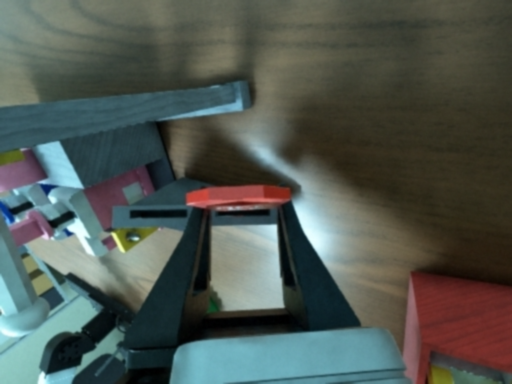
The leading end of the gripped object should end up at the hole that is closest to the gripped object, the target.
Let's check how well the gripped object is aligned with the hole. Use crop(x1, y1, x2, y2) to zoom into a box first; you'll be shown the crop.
crop(180, 160, 280, 260)
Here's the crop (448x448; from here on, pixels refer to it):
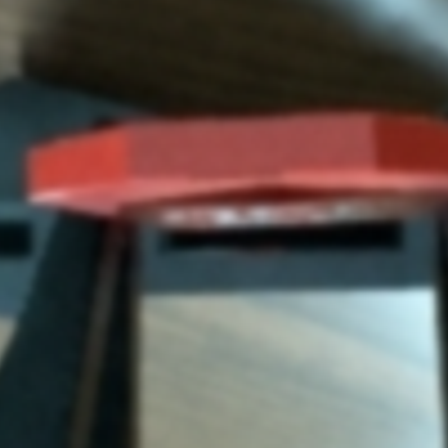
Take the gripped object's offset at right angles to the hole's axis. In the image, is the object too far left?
No
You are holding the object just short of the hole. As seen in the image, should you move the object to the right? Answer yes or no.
No
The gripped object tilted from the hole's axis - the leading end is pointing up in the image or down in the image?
Down
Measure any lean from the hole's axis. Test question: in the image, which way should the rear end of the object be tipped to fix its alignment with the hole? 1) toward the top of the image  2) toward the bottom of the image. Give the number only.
2
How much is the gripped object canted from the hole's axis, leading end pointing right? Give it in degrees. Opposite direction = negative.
3
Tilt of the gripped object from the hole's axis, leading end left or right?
Right
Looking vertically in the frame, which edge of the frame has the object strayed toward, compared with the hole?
The top edge
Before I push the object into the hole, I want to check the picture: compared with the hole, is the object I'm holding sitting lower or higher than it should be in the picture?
higher
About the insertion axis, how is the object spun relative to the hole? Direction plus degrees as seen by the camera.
CCW 2°
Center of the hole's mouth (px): [281, 234]
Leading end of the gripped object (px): [295, 209]
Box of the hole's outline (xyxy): [156, 213, 404, 255]
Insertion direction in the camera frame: [-0.05, 0.07, 1.00]
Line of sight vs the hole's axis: 2 deg
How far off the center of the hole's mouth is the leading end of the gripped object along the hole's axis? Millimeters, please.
Hard to tell when looking along the axis: roughly 0 to 10 mm. A side view would settle it.
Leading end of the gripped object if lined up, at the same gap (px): [280, 235]
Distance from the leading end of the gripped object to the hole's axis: 5.4 mm
